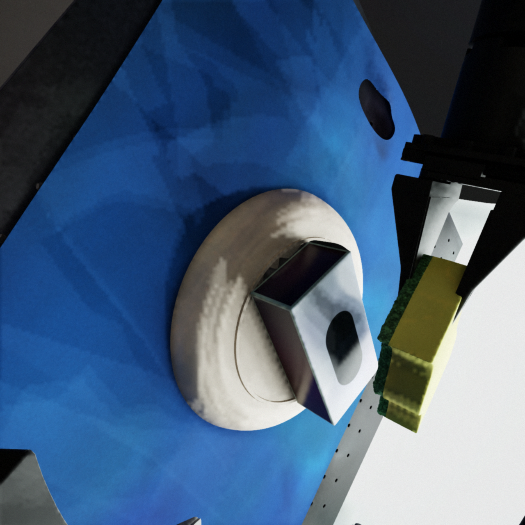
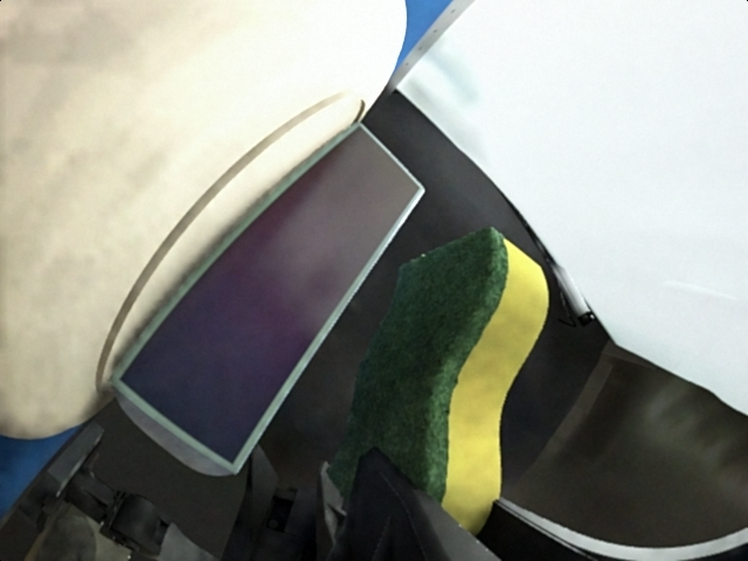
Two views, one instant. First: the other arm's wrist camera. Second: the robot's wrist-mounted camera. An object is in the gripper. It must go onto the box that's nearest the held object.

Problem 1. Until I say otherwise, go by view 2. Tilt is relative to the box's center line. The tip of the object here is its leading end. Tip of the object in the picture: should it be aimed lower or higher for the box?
higher
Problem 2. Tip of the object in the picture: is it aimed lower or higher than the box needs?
lower
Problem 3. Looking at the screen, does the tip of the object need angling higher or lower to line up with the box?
Higher
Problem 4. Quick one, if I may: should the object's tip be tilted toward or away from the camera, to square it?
Toward
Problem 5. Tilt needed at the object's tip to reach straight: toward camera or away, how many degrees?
Toward, 2°
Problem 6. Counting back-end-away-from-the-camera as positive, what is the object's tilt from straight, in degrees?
-2 degrees
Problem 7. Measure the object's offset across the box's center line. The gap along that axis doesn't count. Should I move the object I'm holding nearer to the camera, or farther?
I should move it farther.
